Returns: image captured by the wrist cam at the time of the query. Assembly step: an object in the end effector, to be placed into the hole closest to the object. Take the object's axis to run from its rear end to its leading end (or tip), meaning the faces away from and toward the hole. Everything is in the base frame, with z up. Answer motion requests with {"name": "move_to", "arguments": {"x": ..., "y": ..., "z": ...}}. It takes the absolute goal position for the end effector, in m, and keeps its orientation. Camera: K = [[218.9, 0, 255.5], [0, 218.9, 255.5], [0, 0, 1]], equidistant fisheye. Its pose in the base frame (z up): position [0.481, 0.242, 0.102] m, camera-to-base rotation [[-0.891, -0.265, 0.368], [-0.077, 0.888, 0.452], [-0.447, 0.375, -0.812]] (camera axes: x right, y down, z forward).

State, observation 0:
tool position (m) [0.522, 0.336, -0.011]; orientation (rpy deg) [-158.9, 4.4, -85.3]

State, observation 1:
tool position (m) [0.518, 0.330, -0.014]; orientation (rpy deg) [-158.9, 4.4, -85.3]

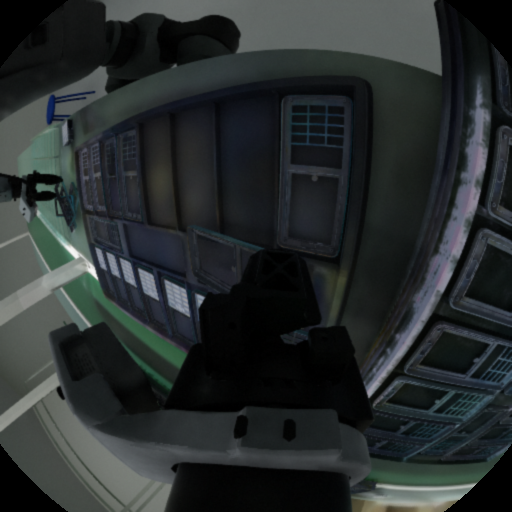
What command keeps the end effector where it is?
{"name": "move_to", "arguments": {"x": 0.518, "y": 0.330, "z": -0.014}}
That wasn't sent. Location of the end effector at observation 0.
[0.522, 0.336, -0.011]
